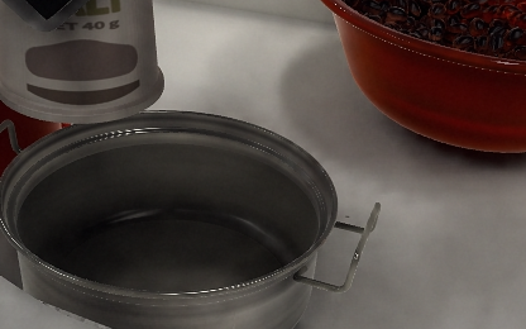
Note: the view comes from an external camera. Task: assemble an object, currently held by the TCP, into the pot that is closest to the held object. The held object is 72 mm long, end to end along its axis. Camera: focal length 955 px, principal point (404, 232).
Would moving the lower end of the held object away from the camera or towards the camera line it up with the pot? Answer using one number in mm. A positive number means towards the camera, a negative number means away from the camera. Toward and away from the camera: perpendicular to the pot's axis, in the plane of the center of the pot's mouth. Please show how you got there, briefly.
Lower end at (81, 85), pot at (173, 190)
Gap along the axis ≈ 28.0 mm
Pushed straight in, it lands at (86, 168)
Its miss has a component of 22.5 px away from the camera
Scale that way ≈ 1.8 px/mm
Offset = 22.5 / 1.8 = 12.5 mm
Final answer: 12.5
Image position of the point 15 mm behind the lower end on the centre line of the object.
(78, 36)
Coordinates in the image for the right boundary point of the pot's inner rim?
(330, 187)
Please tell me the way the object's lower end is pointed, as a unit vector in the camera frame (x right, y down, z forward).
[-0.13, 0.81, 0.57]
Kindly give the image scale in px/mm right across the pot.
3.4
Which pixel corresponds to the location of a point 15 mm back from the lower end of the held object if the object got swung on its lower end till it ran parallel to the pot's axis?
(78, 36)
